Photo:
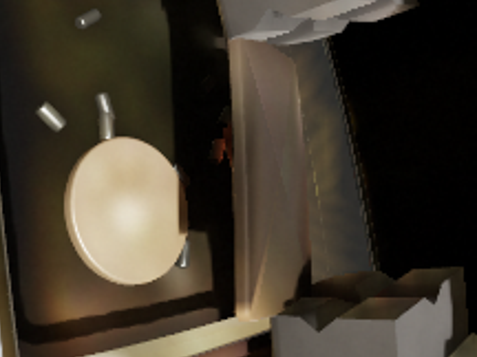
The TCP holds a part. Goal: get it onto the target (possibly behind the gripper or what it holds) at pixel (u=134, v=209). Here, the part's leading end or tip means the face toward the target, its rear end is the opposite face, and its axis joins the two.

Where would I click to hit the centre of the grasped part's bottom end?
[263, 174]
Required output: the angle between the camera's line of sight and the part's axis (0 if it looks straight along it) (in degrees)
64 degrees
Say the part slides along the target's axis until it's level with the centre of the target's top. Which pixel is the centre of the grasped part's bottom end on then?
[145, 205]
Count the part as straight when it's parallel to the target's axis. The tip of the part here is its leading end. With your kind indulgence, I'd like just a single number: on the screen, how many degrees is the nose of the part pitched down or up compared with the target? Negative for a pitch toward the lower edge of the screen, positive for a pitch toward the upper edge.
+6°
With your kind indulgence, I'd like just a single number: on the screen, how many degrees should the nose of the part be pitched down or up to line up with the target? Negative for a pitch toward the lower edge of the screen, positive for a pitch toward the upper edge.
-6°
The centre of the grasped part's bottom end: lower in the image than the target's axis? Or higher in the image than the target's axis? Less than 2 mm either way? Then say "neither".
neither
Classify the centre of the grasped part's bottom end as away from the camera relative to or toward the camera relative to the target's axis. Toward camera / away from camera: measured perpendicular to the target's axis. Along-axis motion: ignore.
Away
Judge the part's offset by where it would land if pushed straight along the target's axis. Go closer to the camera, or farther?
Closer.
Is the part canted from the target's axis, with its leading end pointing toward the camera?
Yes
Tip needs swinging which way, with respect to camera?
Away from the camera.
